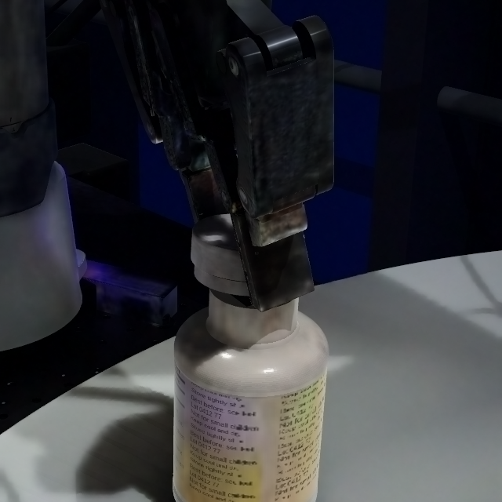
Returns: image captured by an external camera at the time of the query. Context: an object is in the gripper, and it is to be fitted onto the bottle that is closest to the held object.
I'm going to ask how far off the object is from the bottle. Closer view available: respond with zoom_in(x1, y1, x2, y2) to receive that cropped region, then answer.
zoom_in(120, 170, 300, 350)
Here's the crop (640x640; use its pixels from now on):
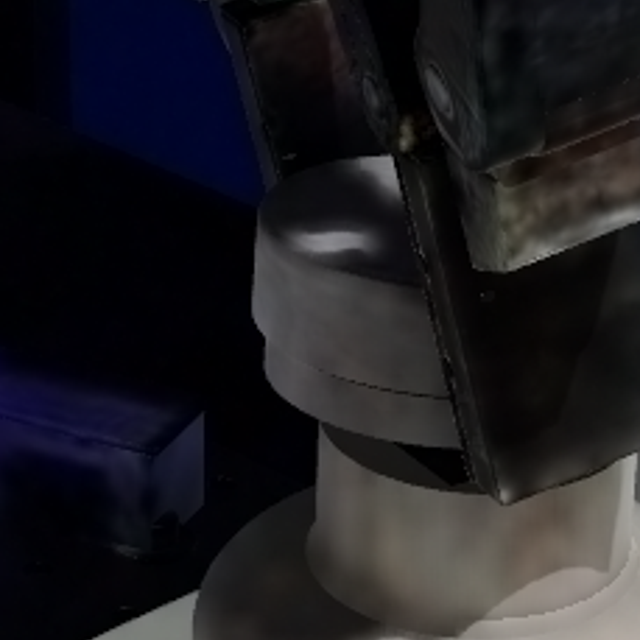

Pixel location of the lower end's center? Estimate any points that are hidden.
(446, 374)

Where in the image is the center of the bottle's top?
(479, 415)

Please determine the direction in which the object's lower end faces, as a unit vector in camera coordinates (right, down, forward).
[-0.07, 0.93, 0.37]

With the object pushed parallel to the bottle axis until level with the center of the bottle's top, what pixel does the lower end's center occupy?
(444, 406)

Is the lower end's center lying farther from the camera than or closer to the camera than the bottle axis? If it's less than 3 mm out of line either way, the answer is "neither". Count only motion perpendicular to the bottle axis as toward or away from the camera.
neither

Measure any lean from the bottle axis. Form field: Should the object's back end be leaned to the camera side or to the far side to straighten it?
The back end should be leaned 5° to the camera side.

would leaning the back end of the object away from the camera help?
no

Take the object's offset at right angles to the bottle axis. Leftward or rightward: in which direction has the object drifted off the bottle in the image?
Leftward

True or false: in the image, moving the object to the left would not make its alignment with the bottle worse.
False

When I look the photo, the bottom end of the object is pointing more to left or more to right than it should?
left

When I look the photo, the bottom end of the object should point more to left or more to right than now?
right
